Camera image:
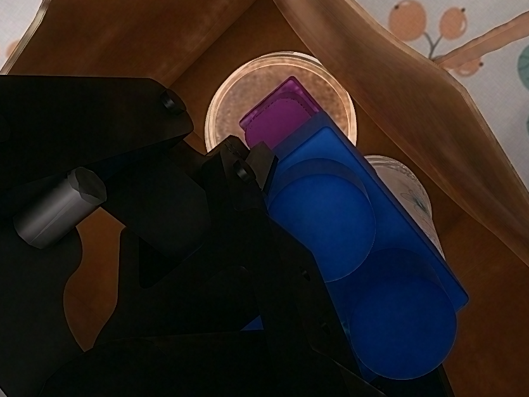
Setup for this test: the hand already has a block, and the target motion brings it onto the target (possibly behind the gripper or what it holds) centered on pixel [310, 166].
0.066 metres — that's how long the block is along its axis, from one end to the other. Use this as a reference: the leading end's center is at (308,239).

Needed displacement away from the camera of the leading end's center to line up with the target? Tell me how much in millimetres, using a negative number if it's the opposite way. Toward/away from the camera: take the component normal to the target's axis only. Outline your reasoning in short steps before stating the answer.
Leading end at (308,239), target at (310,166)
Gap along the axis ≈ 37.9 mm
Pushed straight on, it lands at (309,202)
Its miss has a component of 36.9 px away from the camera
Scale that way ≈ 2.42 px/mm
Offset = 36.9 / 2.42 = 15.2 mm
Final answer: -15.2
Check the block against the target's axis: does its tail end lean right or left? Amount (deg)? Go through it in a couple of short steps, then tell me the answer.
Leading end at (308,239)
10 mm back along its center line: (308,251)
If it were straight, that would be at (308,252)
The difference has a component of 0.5 px right
At about 3.21 px/mm, that's 0.5 / 3.21 = 0.2 mm
Its tail end leans asin(0.2 / 10) = 1° that way, so its leading end points left
Final answer: 1° right
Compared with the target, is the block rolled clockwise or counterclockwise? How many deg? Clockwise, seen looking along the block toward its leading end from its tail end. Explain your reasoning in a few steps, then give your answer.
Across its leading end, its midline runs from (235,298) to (381,180)
Matched to the target, that would run from (237,300) to (380,178)
So it's rolled about 1° clockwise
Final answer: 1° clockwise
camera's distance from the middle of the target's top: 21.1 cm
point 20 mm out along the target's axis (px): (310,179)
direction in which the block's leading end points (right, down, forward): [-0.07, -0.08, 0.99]
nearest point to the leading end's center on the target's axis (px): (309,195)
